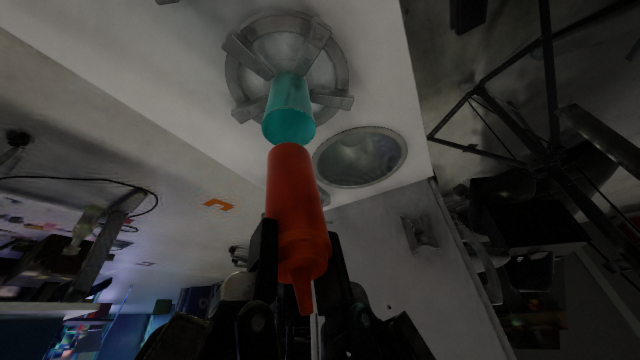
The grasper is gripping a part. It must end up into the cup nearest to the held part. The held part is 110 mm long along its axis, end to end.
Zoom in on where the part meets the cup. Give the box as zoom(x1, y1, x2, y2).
zoom(100, 30, 390, 320)
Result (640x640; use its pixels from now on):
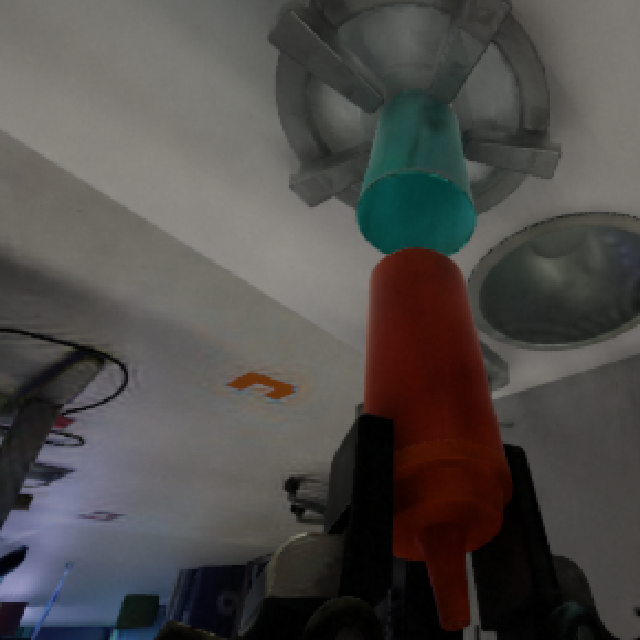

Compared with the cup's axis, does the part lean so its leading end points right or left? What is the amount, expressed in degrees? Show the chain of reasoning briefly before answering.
Leading end at (417, 286)
50 mm back along its center line: (418, 392)
If it were straight, that would be at (415, 412)
The difference has a component of 2.7 px right
At about 3.42 px/mm, that's 2.7 / 3.42 = 0.8 mm
Its tail end leans asin(0.8 / 50) = 1° that way, so its leading end points left
So: Left, 1 deg

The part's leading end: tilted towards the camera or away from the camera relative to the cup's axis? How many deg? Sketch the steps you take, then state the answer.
Leading end at (417, 286)
50 mm back along its center line: (418, 392)
If it were straight, that would be at (415, 412)
The difference has a component of 16.3 px towards the camera
At about 1.5 px/mm, that's 16.3 / 1.5 = 10.9 mm
Its tail end leans asin(10.9 / 50) = 13° that way, so its leading end points away from the camera
So: Away, 13 deg

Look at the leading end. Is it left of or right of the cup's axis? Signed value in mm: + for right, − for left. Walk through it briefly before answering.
Leading end at (417, 286), cup at (417, 221)
Gap along the axis ≈ 34.5 mm
Pushed straight in, it lands at (418, 221)
Its miss has a component of 1.5 px right
Scale that way ≈ 2.48 px/mm
Offset = 1.5 / 2.48 = 0.6 mm
So: 0.6

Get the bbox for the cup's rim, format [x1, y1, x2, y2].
[359, 174, 473, 260]

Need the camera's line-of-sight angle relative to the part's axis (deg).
37 deg

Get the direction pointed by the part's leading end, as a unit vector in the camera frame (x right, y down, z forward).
[-0.11, -0.68, 0.73]

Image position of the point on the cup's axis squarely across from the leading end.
(415, 286)

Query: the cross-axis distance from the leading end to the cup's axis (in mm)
0.6 mm
